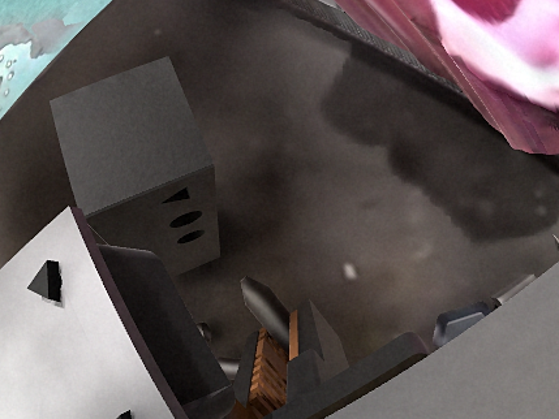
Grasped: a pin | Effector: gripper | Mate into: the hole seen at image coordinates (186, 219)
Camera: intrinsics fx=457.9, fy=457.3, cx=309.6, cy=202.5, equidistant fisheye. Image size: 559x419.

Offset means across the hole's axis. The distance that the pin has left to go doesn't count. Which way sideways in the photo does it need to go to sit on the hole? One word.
left

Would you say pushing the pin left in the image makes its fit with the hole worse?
No

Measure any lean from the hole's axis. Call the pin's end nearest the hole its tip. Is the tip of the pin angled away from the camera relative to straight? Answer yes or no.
no

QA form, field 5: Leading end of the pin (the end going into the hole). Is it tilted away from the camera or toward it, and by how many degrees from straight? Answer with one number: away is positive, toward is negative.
-19°

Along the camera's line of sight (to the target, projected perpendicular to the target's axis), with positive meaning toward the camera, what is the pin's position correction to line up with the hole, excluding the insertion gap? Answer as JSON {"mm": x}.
{"mm": 12.0}

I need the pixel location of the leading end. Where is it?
(243, 278)

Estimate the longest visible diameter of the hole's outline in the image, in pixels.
36 px

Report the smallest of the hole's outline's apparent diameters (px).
11 px

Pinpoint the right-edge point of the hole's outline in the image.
(202, 212)

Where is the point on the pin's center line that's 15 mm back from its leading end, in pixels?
(276, 319)

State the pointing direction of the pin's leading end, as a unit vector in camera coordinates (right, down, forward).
[-0.58, -0.80, -0.15]

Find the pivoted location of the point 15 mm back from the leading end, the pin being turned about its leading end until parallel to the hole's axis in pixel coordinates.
(267, 327)

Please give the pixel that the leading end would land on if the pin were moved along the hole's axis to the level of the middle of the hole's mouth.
(217, 219)
